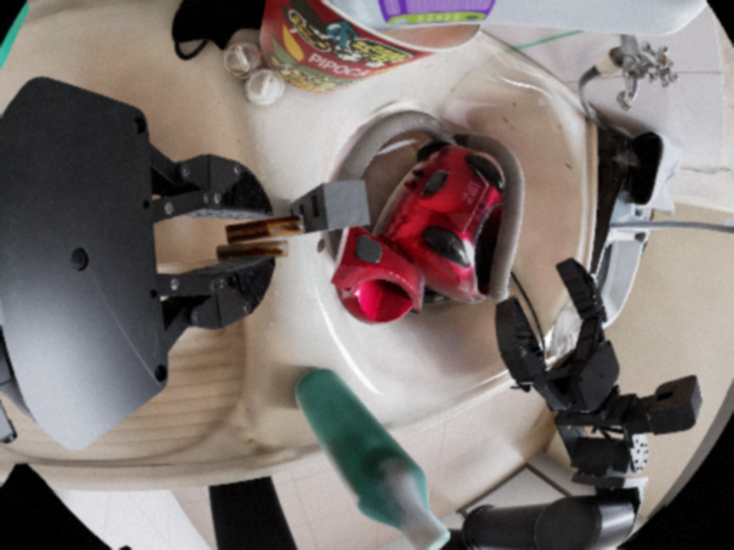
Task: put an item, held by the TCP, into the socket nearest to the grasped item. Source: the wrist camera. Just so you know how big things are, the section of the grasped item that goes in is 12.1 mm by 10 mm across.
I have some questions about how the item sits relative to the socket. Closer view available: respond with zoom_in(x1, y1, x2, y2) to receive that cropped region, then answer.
zoom_in(210, 120, 360, 270)
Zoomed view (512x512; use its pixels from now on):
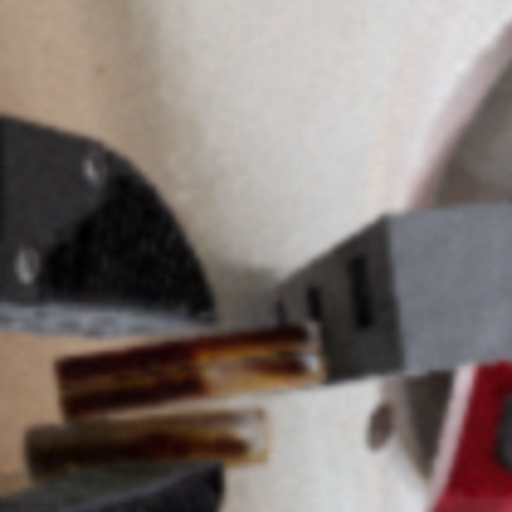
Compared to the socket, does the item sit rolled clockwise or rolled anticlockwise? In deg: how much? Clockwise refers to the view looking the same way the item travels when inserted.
Hard to tell from this view: somewhere between 24° clockwise and 15° anticlockwise. I'd look again from closer, or from another side.
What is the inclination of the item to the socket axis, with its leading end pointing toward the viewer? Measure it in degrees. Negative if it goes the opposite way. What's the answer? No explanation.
1
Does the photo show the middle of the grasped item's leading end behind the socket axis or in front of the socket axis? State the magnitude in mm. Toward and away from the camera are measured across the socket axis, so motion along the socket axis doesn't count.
Unclear from this view: probably between 15.0 mm in front and 3.0 mm behind. A closer look or another angle would help.
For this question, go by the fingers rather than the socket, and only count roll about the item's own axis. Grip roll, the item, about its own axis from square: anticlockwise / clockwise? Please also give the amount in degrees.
Unclear from this view: probably between 2° anticlockwise and 41° anticlockwise. A closer look or another angle would help.
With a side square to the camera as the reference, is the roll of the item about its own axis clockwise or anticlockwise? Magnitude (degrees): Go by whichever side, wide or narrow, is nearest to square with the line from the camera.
Hard to tell from this view: probably between 4° clockwise and 35° anticlockwise. A closer look or another angle would help.
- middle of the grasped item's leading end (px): (318, 353)
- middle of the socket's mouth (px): (315, 313)
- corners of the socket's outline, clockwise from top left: (305, 286), (318, 279), (326, 342), (313, 346)
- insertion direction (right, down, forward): [0.89, -0.18, 0.41]
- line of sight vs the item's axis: 77°
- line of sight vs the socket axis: 76°
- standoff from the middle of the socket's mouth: 2.5 mm
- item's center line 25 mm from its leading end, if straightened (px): (198, 371)
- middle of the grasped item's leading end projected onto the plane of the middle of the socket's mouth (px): (329, 352)
